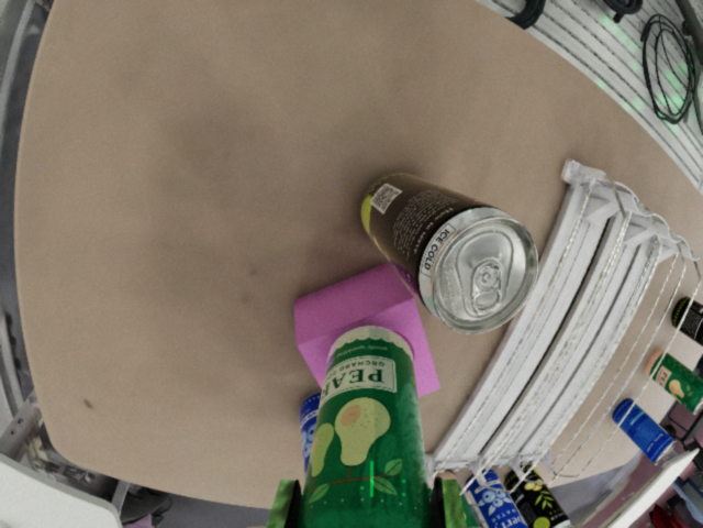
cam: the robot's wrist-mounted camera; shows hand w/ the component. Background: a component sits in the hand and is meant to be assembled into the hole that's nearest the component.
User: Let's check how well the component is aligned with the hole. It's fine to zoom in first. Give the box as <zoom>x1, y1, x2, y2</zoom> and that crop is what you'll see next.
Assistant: <zoom>170, 128, 570, 528</zoom>
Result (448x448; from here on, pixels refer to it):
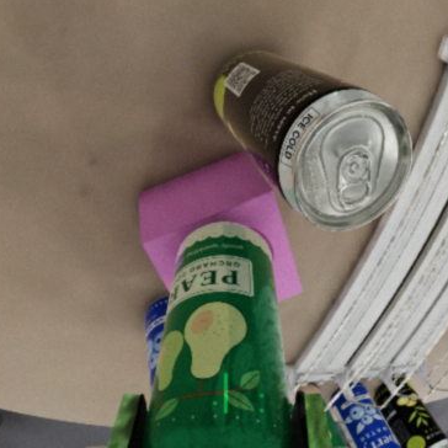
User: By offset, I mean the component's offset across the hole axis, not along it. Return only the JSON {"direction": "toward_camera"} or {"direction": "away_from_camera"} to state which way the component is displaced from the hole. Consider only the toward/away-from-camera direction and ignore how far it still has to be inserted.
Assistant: {"direction": "toward_camera"}
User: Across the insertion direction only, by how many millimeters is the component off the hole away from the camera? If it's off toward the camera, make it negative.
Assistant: -17.9 mm
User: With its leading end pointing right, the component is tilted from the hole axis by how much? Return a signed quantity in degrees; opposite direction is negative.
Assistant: 14
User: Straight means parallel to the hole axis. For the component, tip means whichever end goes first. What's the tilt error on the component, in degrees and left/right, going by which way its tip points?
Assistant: 14° right
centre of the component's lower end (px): (224, 255)
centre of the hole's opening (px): (231, 264)
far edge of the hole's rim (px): (242, 293)
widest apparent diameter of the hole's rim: 90 px
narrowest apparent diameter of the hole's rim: 68 px
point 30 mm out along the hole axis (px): (243, 295)
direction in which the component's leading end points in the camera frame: [0.06, -0.40, 0.92]
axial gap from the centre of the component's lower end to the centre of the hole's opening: 12.0 mm
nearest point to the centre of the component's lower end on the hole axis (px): (236, 276)
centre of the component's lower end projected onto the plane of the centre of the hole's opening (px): (220, 243)
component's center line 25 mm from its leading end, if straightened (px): (235, 283)
